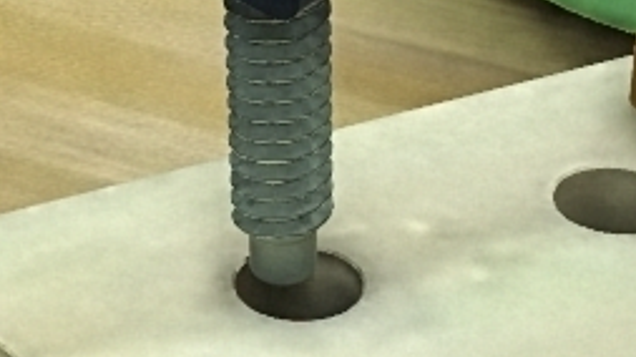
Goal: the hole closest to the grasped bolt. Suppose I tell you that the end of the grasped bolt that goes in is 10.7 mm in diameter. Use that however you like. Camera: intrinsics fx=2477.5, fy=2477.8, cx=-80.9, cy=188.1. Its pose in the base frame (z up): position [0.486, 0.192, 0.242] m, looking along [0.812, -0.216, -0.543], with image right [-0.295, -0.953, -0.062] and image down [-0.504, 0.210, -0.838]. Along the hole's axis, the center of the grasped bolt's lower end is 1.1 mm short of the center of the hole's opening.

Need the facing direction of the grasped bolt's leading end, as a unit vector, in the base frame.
[-0.01, -0.04, -1.00]

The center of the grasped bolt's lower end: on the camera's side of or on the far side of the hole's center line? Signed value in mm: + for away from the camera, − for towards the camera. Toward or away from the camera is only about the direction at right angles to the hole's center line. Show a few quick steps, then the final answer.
Leading end at [283, 268], hole at [298, 281]
Gap along the axis ≈ 1.1 mm
Pushed straight in, it lands at [283, 276]
Its miss has a component of 5.0 px away from the camera
Scale that way ≈ 5.23 px/mm
Offset = 5.0 / 5.23 = 1.0 mm
=> 1.0

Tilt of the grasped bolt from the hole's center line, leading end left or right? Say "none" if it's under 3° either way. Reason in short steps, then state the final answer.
Leading end at [283, 268]
20 mm back along its center line: [279, 113]
If it were straight, that would be at [287, 113]
The difference has a component of 7.2 px left
At about 9.55 px/mm, that's 7.2 / 9.55 = 0.8 mm
Its upper end leans asin(0.8 / 20) = 2° that way, so its leading end points right
=> none

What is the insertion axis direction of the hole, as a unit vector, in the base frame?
[0.00, 0.00, -1.00]

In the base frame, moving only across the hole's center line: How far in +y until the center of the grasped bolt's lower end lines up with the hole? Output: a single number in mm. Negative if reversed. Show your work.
Move right ≈ 1.7 mm, along [-0.43, -0.91, 0.00]
Move away from the camera ≈ -1.0 mm, along [0.91, -0.43, 0.00]
y: 1.7 × -0.91 + -1.0 × -0.43 = -1.1 mm
=> -1.1

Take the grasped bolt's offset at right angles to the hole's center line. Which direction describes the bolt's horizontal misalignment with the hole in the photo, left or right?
Left

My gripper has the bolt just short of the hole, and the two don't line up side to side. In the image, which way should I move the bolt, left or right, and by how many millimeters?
Right, 1.7 mm

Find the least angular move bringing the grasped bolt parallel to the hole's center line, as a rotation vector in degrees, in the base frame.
[2, -1, 0]

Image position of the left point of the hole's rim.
[234, 280]

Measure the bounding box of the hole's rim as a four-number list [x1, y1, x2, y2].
[234, 245, 363, 319]

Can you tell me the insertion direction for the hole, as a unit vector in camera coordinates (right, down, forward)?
[0.06, 0.84, 0.54]

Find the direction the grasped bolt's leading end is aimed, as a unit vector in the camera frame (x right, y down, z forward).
[0.10, 0.84, 0.54]

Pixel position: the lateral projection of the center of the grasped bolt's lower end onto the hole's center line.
[298, 273]
